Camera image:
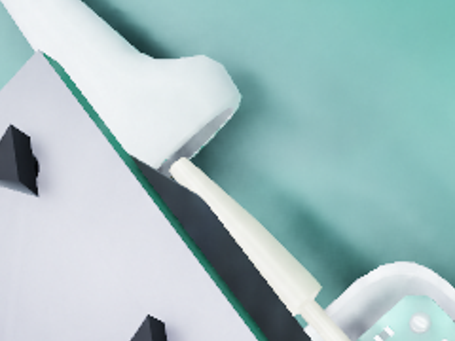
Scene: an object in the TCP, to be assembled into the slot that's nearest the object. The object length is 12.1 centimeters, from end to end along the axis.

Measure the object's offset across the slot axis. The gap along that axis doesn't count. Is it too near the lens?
Yes
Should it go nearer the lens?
No
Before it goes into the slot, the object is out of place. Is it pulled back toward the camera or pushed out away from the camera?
Pulled back
